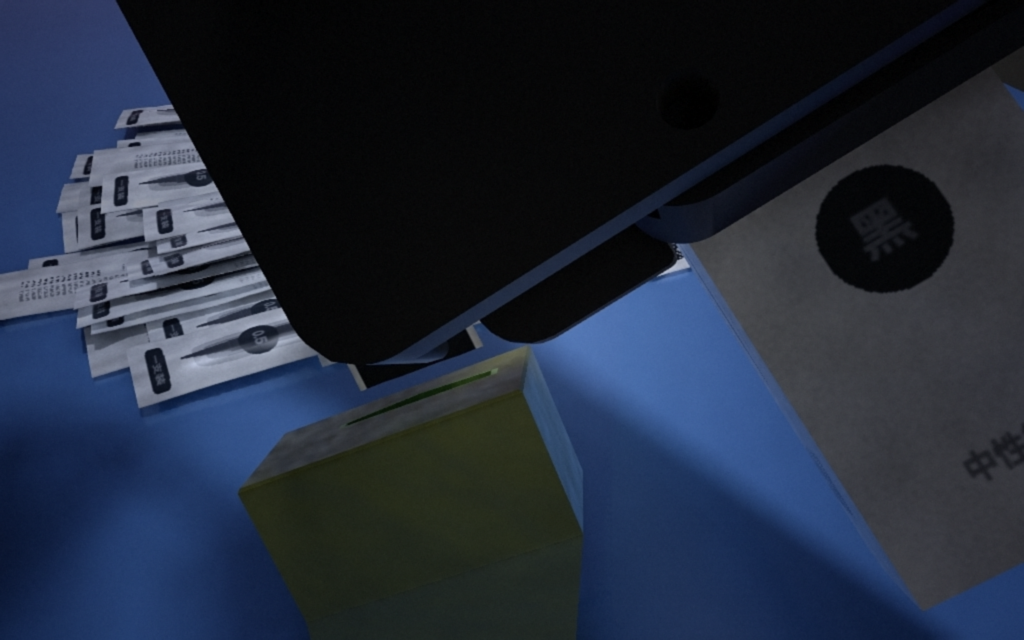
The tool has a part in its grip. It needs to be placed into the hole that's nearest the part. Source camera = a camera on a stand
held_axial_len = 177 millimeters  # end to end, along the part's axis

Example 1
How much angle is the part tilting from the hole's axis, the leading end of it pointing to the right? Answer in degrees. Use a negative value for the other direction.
3
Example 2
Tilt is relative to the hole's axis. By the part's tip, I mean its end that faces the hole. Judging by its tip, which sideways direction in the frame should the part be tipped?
Left
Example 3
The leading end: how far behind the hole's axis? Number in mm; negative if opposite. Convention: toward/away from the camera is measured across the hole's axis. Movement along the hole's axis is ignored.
-2
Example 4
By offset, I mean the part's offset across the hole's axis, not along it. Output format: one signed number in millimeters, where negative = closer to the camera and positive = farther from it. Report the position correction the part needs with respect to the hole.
2
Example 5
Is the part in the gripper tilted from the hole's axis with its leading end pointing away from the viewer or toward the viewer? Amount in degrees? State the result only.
1° toward
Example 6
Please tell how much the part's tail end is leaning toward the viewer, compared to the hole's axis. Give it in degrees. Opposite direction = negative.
-1
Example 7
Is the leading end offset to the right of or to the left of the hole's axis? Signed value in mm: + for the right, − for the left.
2
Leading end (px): [420, 369]
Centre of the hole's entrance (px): [418, 397]
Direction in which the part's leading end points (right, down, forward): [0.43, 0.88, 0.22]
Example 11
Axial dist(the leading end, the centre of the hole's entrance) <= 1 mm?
No
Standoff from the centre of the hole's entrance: 5 mm
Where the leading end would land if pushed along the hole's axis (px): [431, 395]
